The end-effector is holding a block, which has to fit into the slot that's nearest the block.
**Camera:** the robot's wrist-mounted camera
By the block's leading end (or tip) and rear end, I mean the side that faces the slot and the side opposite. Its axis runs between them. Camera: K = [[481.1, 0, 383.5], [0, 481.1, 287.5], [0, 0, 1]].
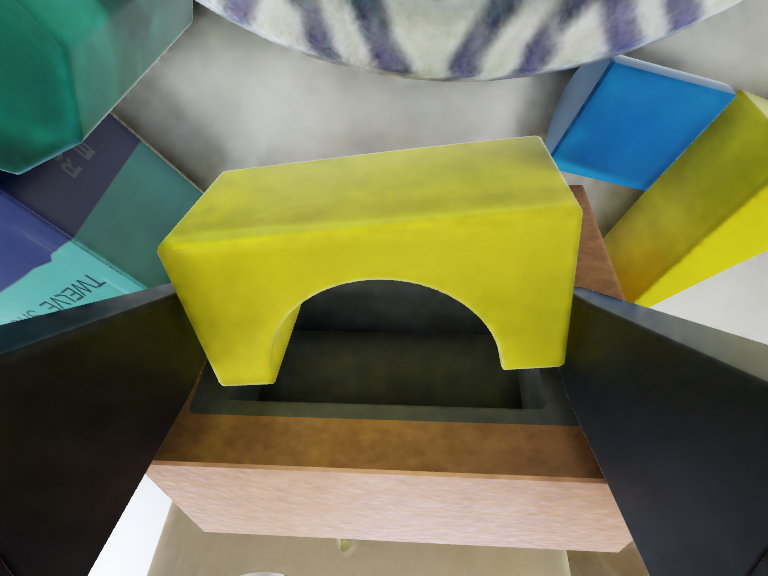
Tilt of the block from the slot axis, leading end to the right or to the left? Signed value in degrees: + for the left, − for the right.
-5

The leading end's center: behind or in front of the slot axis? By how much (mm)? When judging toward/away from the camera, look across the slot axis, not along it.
in front, 3 mm

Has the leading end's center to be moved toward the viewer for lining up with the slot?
no

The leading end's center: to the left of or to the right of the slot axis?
right

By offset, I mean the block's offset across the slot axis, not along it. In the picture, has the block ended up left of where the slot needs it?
No

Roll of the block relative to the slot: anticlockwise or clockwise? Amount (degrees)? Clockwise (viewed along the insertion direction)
anticlockwise, 1 deg

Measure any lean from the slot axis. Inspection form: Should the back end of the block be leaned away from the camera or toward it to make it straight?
The back end should be leaned 12° toward the camera.

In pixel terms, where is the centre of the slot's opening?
(386, 339)

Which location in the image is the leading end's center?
(389, 325)

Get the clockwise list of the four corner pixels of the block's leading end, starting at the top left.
(262, 292), (532, 271), (567, 371), (220, 390)

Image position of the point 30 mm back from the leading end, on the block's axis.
(366, 184)

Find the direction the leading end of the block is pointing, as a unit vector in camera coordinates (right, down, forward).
[0.13, 0.80, 0.58]

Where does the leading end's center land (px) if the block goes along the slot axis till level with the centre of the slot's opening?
(390, 349)

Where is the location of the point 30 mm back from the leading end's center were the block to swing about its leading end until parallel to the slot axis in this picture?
(384, 203)
